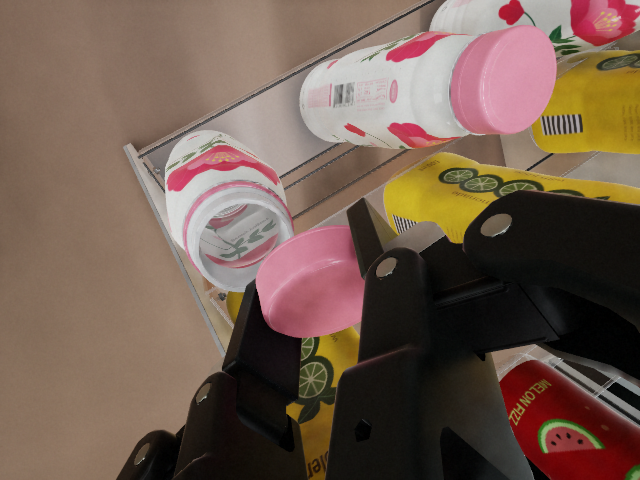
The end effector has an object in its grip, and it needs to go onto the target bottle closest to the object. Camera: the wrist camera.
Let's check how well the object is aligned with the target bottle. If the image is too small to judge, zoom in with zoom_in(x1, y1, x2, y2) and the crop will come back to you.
zoom_in(110, 70, 480, 440)
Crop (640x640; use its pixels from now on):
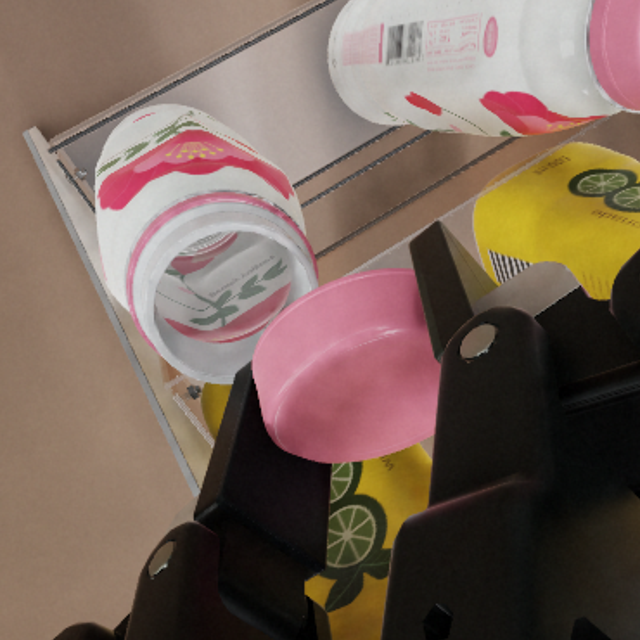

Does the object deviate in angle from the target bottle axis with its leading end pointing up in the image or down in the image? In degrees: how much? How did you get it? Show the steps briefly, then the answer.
Leading end at (363, 348)
10 mm back along its center line: (379, 394)
If it were straight, that would be at (384, 372)
The difference has a component of 24.1 px down in the image
At about 5.31 px/mm, that's 24.1 / 5.31 = 4.5 mm
Its rear end leans asin(4.5 / 10) = 27° that way, so its leading end points up in the image
=> Up, 27 degrees

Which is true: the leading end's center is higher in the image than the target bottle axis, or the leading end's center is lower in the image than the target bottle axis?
Lower

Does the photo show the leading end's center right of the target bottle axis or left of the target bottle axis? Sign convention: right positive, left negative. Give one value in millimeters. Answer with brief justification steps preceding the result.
Leading end at (363, 348), target bottle at (236, 306)
Gap along the axis ≈ 19.7 mm
Pushed straight on, it lands at (331, 311)
Its miss has a component of 94.5 px right
Scale that way ≈ 4.84 px/mm
Offset = 94.5 / 4.84 = 19.5 mm
=> 19.5
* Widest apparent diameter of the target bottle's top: 180 px
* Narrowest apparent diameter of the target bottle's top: 163 px
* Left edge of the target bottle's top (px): (143, 318)
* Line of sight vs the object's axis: 55 degrees
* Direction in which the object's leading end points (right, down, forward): [-0.28, -0.71, 0.65]
